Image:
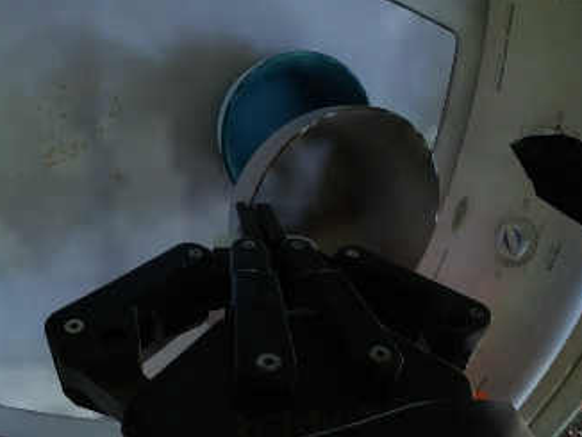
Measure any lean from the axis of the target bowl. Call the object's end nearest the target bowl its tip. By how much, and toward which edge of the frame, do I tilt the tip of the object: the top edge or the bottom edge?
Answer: 4° toward the top edge
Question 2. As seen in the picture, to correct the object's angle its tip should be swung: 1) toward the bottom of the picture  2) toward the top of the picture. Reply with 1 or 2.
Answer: 2
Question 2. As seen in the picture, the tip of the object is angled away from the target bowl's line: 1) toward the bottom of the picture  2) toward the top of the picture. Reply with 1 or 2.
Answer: 1
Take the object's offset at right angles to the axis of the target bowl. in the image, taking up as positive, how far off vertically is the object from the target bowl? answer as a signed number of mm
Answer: -27.0 mm
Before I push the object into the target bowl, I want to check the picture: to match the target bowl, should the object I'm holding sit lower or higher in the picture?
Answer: higher
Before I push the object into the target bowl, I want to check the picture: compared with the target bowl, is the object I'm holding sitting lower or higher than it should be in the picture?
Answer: lower
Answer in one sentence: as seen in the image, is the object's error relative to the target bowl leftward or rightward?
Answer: Its error is leftward.
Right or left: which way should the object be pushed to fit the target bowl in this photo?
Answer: It should be pushed to the right.
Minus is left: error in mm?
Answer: -11.5 mm
